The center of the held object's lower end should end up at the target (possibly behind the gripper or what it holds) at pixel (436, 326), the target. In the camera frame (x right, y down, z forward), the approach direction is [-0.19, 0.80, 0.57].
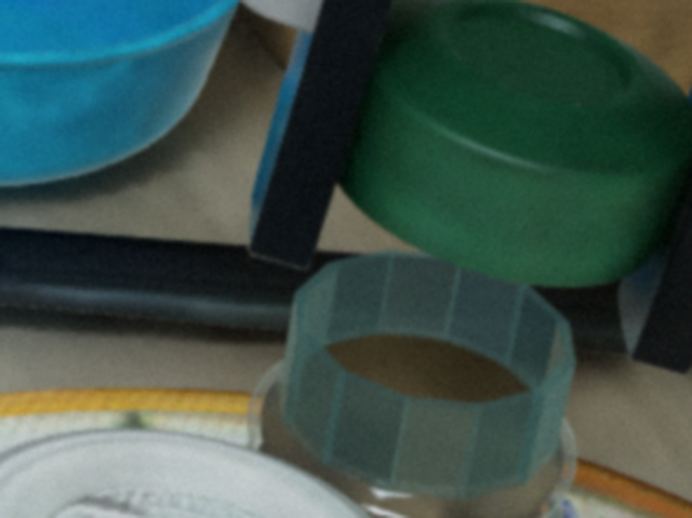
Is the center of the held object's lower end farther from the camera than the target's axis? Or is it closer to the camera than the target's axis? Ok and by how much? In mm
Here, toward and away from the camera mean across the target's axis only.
3 mm closer

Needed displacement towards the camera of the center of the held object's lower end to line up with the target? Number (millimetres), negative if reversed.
-3

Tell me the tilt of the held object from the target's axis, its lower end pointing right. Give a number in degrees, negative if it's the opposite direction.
-6

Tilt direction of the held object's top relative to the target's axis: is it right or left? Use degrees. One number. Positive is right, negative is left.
6

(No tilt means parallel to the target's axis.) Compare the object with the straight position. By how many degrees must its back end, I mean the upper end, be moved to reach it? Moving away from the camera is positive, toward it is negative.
-3°

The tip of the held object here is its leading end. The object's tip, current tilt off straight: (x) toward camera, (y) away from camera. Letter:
x

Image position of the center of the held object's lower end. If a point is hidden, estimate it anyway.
(492, 192)

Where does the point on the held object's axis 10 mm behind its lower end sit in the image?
(517, 118)

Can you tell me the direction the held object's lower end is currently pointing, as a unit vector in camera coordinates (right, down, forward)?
[-0.29, 0.80, 0.52]

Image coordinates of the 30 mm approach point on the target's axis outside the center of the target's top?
(480, 110)

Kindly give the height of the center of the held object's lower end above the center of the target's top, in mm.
21

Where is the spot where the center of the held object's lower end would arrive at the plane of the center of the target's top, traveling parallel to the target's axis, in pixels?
(460, 344)

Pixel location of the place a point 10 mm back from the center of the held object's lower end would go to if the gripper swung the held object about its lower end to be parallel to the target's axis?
(508, 117)

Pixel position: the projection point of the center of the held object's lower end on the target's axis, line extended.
(467, 175)
